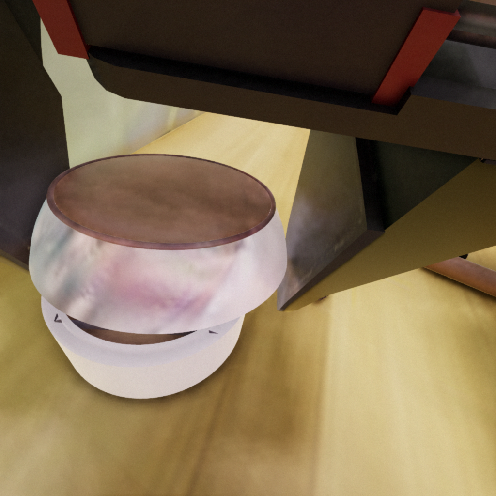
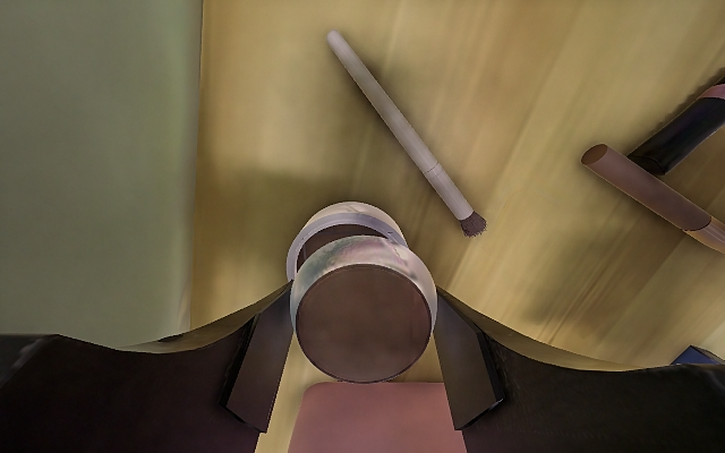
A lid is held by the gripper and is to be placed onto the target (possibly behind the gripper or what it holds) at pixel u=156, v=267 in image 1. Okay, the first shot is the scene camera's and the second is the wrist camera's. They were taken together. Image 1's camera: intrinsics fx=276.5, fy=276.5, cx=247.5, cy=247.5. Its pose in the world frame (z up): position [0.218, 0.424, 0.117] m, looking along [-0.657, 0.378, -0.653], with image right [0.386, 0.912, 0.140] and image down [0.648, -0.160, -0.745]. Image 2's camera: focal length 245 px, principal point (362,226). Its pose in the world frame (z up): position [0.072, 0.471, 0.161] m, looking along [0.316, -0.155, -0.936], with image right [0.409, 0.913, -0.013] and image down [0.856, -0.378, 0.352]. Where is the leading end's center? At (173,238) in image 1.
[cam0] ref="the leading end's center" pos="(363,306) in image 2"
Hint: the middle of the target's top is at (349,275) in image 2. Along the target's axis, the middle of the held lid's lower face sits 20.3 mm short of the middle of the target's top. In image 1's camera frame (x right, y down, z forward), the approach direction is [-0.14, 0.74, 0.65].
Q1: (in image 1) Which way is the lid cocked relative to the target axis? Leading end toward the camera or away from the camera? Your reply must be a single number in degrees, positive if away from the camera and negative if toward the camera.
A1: -6.6
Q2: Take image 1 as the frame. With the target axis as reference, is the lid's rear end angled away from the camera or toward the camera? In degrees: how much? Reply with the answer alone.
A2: 6.6 deg away
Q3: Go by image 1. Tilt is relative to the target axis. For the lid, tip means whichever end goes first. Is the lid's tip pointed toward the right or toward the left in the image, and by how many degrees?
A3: Toward the left, 2.6°
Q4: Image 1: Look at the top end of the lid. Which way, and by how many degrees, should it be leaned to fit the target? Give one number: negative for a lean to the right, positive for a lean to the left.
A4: +2.6°
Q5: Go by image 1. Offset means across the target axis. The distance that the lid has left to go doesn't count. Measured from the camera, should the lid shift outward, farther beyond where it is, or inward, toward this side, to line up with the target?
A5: Outward
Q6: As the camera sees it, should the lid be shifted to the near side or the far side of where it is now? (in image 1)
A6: the far side
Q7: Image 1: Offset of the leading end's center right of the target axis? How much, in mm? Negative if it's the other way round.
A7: 6.4
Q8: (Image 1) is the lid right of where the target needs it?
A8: yes
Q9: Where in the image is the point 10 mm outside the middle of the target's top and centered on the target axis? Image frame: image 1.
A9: (154,248)
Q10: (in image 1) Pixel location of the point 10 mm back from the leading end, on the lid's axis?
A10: (173,211)
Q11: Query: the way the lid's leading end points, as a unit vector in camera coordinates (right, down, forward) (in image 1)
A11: [-0.15, 0.82, 0.55]
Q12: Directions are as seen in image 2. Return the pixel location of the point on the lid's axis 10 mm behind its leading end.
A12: (363,317)
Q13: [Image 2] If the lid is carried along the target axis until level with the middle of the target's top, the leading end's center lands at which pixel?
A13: (363,283)
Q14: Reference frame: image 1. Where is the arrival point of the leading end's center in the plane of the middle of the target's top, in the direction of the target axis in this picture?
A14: (175,280)
